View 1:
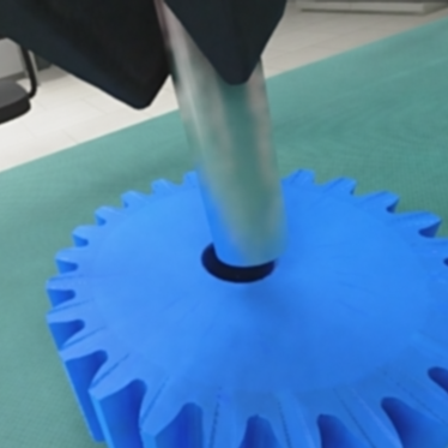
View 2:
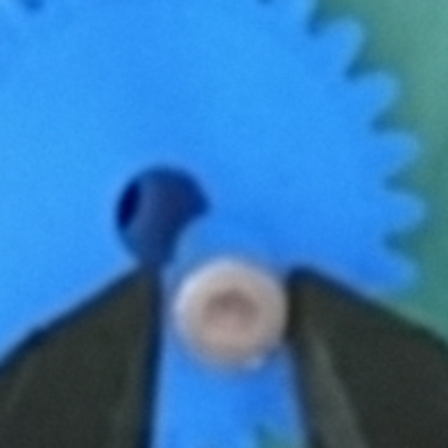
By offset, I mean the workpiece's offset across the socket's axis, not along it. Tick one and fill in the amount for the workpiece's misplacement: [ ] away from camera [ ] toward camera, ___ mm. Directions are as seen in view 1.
Toward camera, 7.3 mm
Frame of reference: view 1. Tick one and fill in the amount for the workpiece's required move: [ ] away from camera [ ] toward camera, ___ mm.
Away from camera, 7.3 mm
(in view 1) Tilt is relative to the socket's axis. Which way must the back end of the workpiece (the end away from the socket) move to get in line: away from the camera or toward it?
Toward it
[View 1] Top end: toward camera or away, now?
away
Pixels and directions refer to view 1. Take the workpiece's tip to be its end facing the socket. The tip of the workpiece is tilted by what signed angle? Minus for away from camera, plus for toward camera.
+7.0°
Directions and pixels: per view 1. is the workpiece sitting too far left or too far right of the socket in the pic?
too far right
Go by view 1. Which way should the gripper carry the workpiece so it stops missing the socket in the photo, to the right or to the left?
It should carry it to the left.
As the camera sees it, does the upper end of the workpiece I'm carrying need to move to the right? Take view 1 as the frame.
Yes
